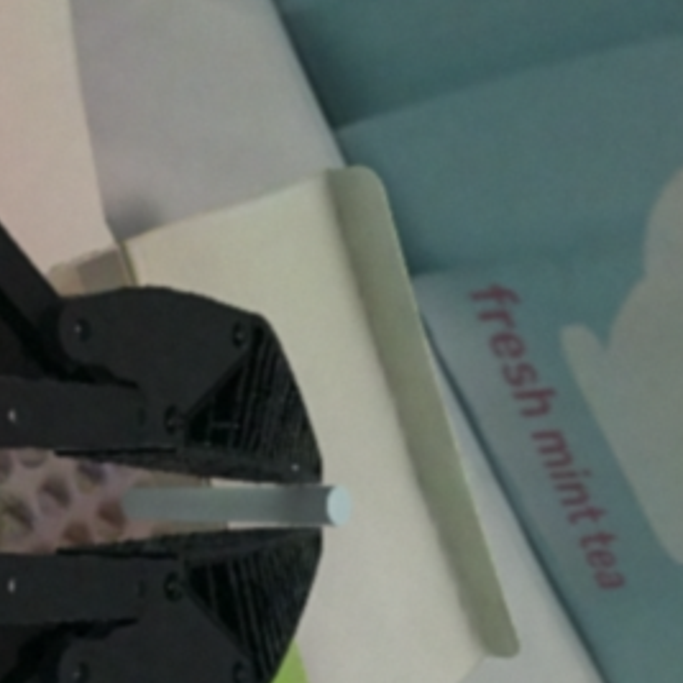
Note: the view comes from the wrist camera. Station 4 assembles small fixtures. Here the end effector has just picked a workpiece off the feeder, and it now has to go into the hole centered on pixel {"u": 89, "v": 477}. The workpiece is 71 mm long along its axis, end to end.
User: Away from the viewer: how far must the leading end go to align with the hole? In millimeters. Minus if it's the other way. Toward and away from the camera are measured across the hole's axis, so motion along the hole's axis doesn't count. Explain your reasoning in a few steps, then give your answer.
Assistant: Leading end at [131, 503], hole at [89, 477]
Gap along the axis ≈ 2.4 mm
Pushed straight in, it lands at [126, 503]
Its miss has a component of 37.5 px away from the viewer
Scale that way ≈ 3.14 px/mm
Offset = 37.5 / 3.14 = 11.9 mm
So: -11.9

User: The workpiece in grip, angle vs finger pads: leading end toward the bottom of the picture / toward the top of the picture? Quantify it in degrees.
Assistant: 0°

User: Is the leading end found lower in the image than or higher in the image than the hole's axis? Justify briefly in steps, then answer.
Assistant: Leading end at [131, 503], hole at [89, 477]
Gap along the axis ≈ 2.4 mm
Pushed straight in, it lands at [126, 503]
Its miss has a component of 25.1 px toward the bottom of the picture
Scale that way ≈ 3.92 px/mm
Offset = 25.1 / 3.92 = 6.4 mm
So: Lower

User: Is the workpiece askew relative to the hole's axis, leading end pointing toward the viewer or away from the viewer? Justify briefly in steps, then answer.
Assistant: Leading end at [131, 503]
50 mm back along its center line: [269, 505]
If it were straight, that would be at [254, 505]
The difference has a component of 15.0 px away from the viewer
At about 3.24 px/mm, that's 15.0 / 3.24 = 4.6 mm
Its rear end leans asin(4.6 / 50) = 5° that way, so its leading end points toward the viewer
So: Toward
